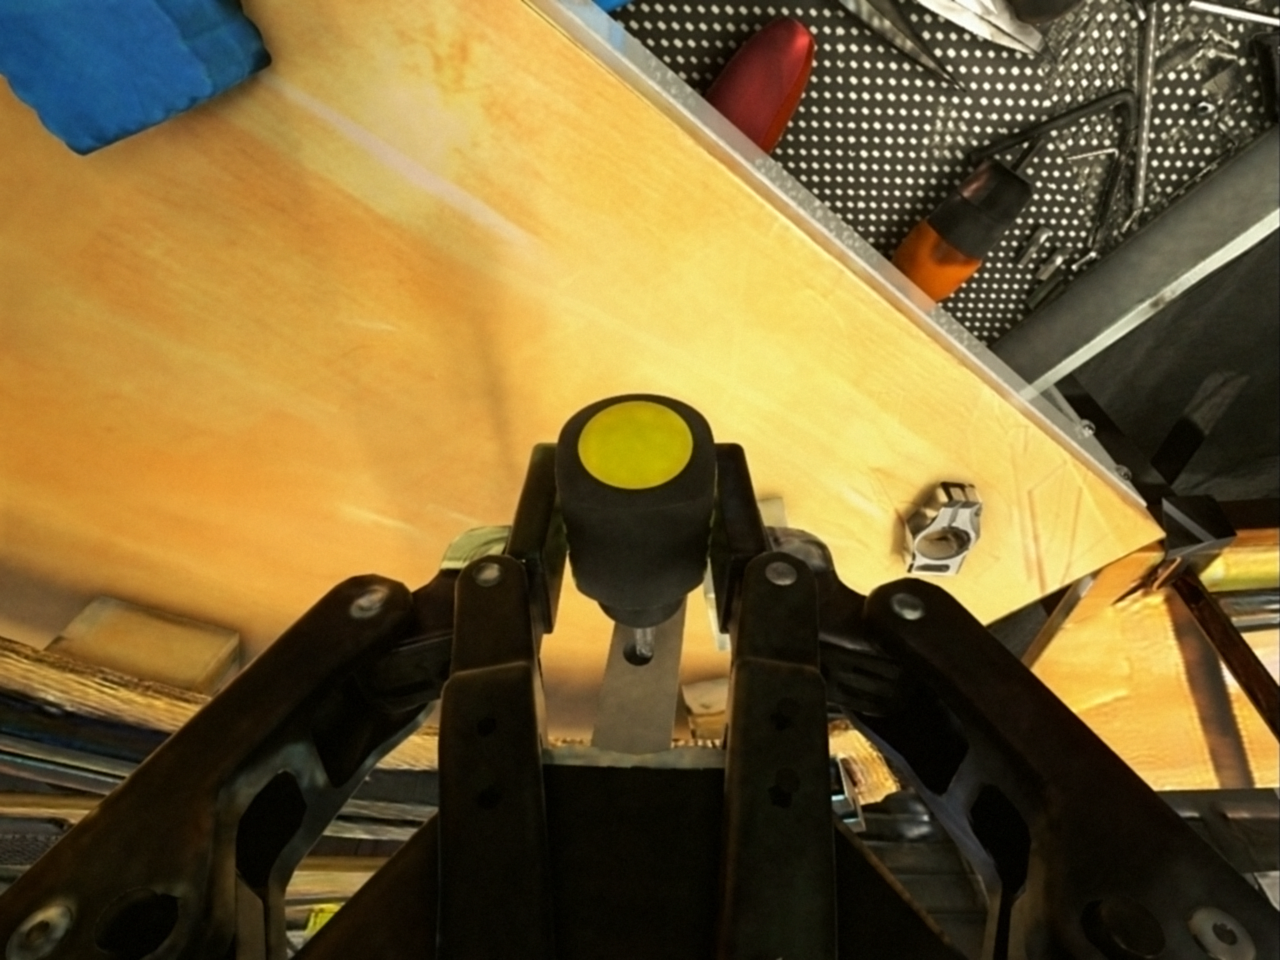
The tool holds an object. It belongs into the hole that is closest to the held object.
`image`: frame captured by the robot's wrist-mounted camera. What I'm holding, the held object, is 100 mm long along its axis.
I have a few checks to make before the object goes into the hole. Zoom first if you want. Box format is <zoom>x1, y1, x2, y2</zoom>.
<zoom>570, 550, 730, 710</zoom>
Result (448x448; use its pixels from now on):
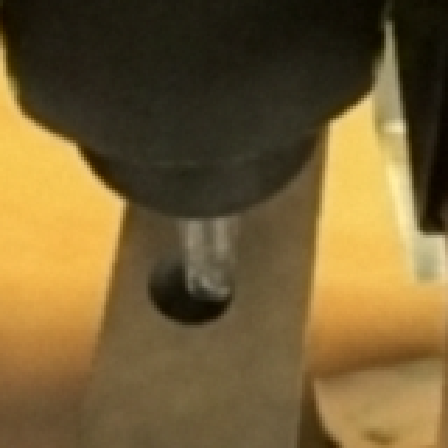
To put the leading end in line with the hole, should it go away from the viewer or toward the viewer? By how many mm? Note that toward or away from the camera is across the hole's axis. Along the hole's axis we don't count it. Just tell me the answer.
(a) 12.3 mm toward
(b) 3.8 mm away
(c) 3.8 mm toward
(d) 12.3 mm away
b
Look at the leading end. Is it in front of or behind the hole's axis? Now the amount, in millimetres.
3.8 mm in front
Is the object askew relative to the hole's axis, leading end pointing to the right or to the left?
Right
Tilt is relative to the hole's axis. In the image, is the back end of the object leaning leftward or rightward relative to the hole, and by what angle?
Leftward, 4°
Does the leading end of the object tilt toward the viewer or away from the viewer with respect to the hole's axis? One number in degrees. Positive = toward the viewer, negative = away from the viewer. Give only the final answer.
-7
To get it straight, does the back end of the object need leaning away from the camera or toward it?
Away from the camera
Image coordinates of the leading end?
(212, 295)
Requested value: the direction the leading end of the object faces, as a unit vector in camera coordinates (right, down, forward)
[0.03, 0.62, 0.78]
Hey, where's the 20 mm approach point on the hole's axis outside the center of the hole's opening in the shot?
(202, 186)
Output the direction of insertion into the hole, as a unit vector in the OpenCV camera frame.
[-0.06, 0.71, 0.70]
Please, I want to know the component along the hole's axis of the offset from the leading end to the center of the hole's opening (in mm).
4.9
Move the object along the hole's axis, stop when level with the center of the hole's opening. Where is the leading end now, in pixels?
(209, 317)
